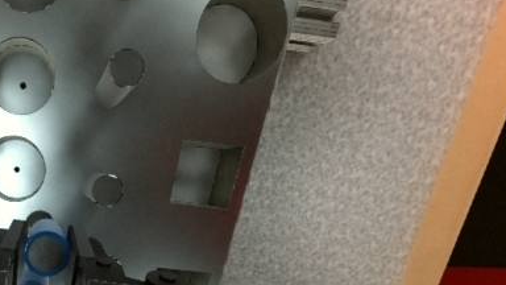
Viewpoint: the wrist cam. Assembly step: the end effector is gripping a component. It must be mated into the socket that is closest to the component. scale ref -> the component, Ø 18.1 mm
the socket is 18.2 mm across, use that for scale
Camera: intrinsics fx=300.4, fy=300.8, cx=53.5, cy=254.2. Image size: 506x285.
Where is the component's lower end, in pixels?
(45, 234)
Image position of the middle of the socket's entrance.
(39, 225)
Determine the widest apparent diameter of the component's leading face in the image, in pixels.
31
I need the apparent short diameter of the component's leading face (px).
30
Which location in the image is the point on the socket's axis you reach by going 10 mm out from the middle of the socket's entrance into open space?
(39, 228)
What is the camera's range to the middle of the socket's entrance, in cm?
19.5 cm
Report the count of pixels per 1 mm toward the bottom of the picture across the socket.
1.5
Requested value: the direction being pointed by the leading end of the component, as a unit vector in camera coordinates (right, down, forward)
[-0.03, -0.19, 0.98]
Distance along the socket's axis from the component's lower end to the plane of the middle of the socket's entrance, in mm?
Unclear when looking along the axis: roughly 16 to 37 mm. A look from the side would settle it.
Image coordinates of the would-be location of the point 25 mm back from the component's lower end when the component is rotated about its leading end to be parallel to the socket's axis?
(44, 244)
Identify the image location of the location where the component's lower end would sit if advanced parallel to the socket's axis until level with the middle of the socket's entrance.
(46, 228)
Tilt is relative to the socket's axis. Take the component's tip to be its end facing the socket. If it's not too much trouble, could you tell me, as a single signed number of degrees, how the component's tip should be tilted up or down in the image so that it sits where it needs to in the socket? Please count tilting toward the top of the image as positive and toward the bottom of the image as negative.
+5°
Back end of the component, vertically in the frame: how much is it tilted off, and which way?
5°, up
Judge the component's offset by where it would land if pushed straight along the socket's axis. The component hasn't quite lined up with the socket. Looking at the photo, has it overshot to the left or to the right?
It has overshot to the right.
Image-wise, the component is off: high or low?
Low
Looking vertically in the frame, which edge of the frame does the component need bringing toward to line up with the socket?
The top edge
